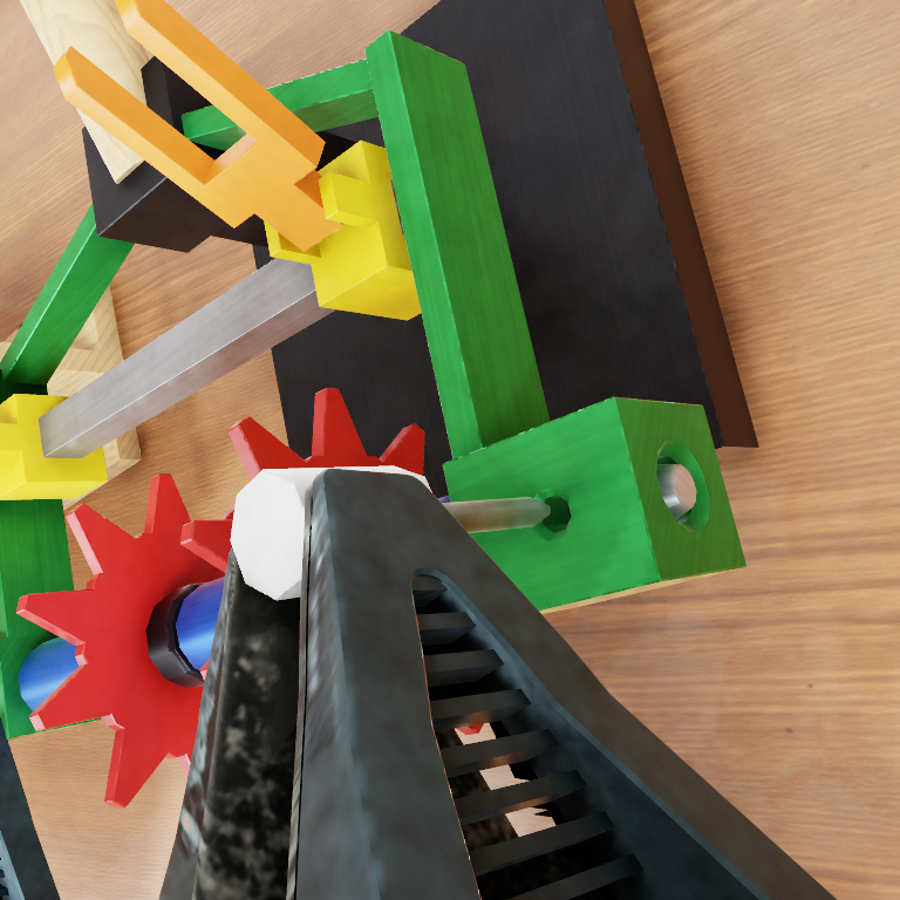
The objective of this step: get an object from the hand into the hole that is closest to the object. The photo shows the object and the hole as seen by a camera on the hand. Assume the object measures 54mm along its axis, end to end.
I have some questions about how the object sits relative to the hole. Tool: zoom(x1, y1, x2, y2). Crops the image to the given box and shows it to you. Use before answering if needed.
zoom(420, 440, 580, 600)
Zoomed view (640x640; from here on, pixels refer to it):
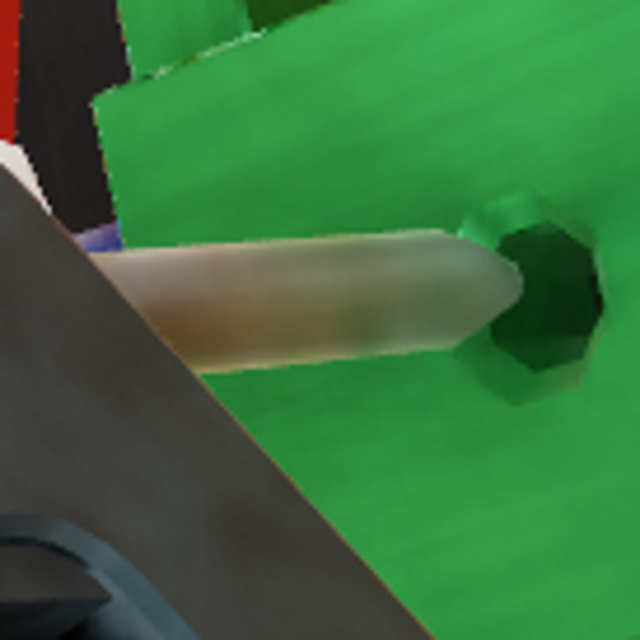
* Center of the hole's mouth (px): (523, 298)
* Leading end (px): (508, 282)
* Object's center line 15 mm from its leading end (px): (261, 304)
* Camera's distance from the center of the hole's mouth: 15.8 cm
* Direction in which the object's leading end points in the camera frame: [0.67, -0.01, 0.75]
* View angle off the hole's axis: 36 degrees
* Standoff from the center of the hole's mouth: 1.1 mm
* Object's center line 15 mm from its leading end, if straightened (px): (260, 296)
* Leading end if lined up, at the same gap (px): (507, 299)
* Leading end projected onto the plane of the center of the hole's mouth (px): (524, 281)
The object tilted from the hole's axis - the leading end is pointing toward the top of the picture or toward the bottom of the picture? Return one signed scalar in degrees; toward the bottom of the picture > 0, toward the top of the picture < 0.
-1
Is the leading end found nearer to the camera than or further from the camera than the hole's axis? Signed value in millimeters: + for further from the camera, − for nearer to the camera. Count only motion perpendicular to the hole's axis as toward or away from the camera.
-0.1
